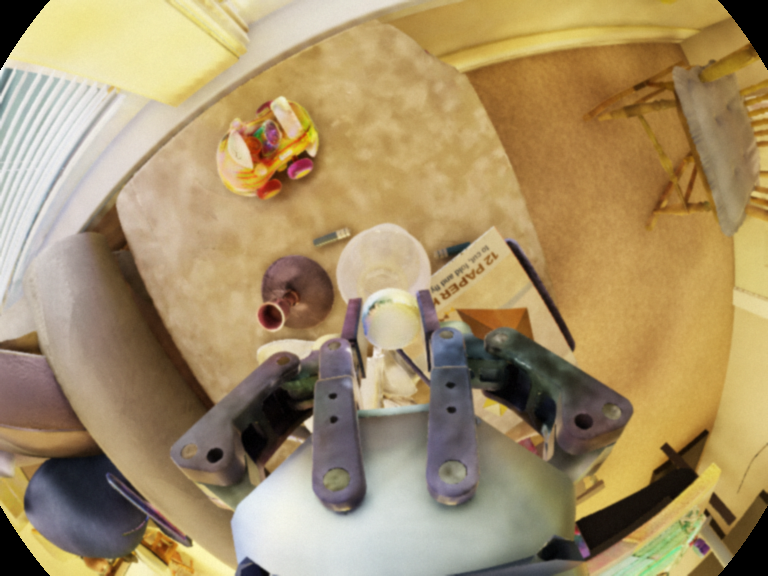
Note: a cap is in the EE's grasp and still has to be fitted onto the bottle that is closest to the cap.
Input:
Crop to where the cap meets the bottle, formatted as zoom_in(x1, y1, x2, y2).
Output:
zoom_in(320, 260, 450, 390)
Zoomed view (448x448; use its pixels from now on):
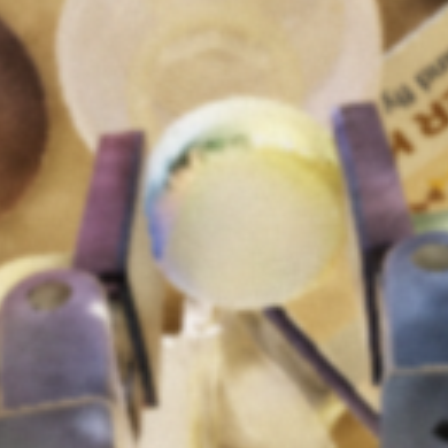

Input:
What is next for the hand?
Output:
Swing the cap's rear end 2 degrees left and 12 degrees closer to the camera, pivoting on its leading end. Shift the cap 5.7 mm left and 6.2 mm closer to the camera. Then slide it straight on.
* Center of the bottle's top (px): (212, 112)
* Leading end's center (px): (245, 188)
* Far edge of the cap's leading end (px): (238, 271)
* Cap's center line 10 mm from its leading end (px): (247, 227)
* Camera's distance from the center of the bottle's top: 16.4 cm
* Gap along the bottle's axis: 17.1 mm
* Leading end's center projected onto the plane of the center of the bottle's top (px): (245, 152)
